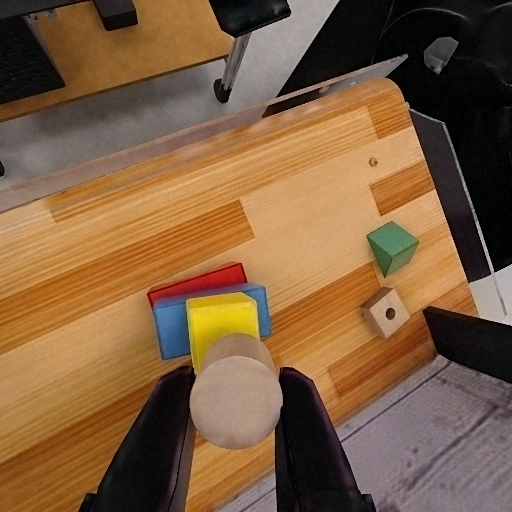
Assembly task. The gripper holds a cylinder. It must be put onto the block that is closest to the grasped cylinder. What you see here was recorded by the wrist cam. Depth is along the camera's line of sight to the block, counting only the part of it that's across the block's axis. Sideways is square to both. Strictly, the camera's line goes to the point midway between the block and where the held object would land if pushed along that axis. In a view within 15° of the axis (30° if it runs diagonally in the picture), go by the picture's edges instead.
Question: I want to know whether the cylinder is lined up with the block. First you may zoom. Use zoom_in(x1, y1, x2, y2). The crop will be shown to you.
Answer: zoom_in(120, 240, 330, 450)
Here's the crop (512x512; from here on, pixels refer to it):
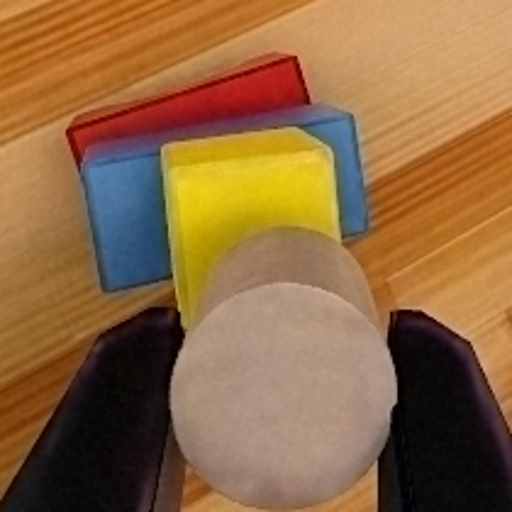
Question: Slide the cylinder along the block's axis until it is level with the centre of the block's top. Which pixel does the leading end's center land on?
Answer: (274, 288)
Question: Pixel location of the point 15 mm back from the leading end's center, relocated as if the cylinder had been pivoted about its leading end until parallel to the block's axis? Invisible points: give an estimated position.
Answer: (308, 349)
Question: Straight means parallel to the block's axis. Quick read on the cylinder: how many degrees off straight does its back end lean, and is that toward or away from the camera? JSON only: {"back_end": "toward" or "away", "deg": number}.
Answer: {"back_end": "toward", "deg": 8}
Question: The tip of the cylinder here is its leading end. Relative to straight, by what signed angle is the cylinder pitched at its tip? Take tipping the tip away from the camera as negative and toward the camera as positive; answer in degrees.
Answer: -8°
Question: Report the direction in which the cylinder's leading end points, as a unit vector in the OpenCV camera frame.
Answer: [-0.05, 0.02, 1.00]
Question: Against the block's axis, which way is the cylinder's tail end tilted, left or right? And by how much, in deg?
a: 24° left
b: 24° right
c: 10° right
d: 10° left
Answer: d
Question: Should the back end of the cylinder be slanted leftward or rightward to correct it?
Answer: It should be slanted rightward.
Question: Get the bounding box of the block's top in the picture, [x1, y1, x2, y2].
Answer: [166, 146, 348, 333]
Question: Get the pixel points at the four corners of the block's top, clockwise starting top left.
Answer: (166, 170), (334, 146), (348, 300), (182, 333)
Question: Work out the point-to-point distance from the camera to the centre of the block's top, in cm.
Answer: 13.3 cm
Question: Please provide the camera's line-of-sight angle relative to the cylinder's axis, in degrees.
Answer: 20°
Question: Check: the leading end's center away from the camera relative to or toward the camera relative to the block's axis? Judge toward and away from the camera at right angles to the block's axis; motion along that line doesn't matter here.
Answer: Away
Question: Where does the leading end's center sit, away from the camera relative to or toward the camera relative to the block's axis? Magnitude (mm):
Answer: Away, 9.3 mm
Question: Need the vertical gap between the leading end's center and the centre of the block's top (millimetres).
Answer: 10.6 mm
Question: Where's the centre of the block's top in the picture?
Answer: (260, 237)
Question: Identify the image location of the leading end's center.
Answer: (286, 310)
